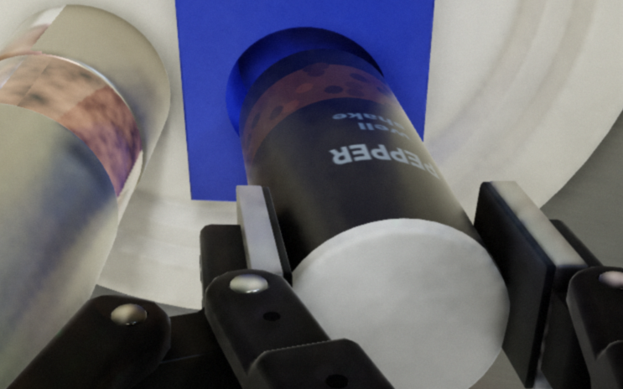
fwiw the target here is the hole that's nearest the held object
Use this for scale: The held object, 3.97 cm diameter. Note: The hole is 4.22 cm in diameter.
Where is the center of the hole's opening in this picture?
(305, 102)
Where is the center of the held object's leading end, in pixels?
(316, 122)
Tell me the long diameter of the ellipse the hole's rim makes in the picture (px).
163 px
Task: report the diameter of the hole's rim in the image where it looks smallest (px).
143 px
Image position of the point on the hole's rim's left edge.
(225, 91)
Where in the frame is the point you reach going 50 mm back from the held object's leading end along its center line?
(353, 220)
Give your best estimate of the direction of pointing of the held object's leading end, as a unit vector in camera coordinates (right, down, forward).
[-0.03, -0.45, 0.89]
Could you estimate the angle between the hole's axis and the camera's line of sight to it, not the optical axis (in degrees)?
28 deg
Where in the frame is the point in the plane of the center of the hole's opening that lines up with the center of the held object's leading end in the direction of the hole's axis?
(318, 108)
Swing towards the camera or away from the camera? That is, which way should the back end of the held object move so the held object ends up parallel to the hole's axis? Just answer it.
away
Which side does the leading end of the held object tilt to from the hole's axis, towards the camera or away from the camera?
away
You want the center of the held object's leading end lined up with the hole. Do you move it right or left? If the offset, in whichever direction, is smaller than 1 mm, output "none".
left
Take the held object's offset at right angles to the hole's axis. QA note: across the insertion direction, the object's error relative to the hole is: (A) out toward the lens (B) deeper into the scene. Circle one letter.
B
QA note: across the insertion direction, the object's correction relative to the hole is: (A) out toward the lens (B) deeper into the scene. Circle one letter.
A
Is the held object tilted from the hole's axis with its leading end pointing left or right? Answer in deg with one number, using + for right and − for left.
-12
